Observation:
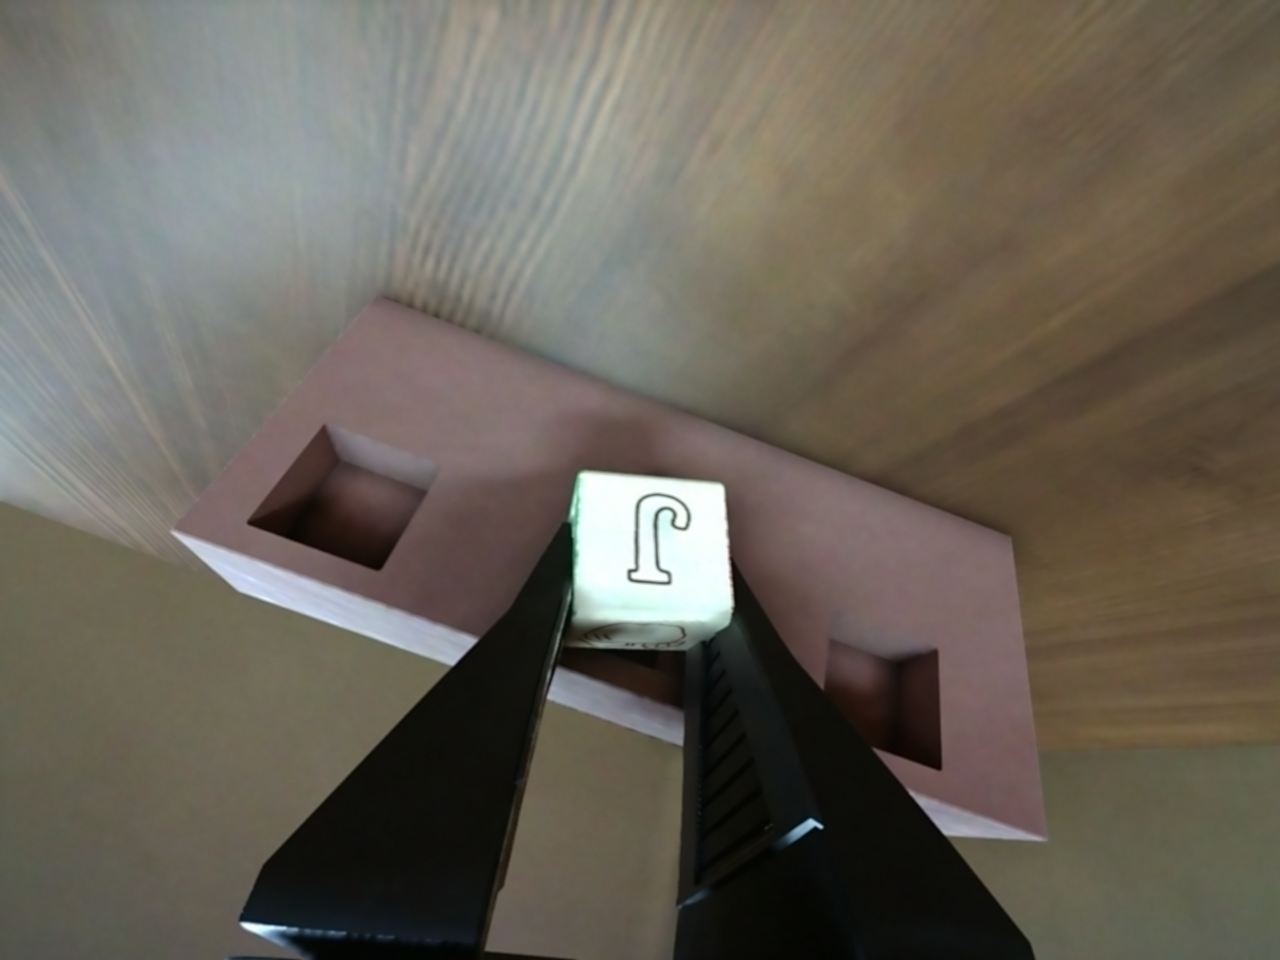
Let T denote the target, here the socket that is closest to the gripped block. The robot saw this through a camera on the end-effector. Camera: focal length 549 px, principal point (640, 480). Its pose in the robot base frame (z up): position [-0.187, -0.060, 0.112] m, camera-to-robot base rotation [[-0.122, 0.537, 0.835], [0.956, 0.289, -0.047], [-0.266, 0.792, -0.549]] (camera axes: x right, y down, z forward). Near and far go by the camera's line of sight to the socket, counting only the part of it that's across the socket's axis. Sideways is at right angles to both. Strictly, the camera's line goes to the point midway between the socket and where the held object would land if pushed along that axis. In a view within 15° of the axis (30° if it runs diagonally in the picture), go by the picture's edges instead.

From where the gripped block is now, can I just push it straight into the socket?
No. Tilt the gripped block's back end 4° away from the camera, pivoting on its leading end. Twist it 17° clockwise, as seen from its back end. Then slide it straight in.
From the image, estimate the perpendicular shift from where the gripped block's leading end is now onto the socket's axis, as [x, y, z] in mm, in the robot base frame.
[0.0, -0.1, 0.1]
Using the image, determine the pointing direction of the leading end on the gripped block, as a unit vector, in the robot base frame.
[0.99, -0.10, -0.07]
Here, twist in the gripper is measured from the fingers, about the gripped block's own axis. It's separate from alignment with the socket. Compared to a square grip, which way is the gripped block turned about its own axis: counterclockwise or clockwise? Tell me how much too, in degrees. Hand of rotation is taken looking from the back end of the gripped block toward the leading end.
counterclockwise, 7°
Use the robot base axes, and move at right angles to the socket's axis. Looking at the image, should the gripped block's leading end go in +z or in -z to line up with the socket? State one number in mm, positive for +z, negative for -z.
0.1
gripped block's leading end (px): (627, 585)
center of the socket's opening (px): (623, 591)
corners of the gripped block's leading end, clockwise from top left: (567, 523), (686, 531), (692, 651), (559, 647)
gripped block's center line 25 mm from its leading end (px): (650, 549)
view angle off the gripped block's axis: 19°
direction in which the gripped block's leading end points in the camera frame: [-0.20, 0.45, 0.87]
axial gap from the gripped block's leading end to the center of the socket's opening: 4.0 mm
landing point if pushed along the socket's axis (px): (624, 591)
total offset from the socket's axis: 0.2 mm
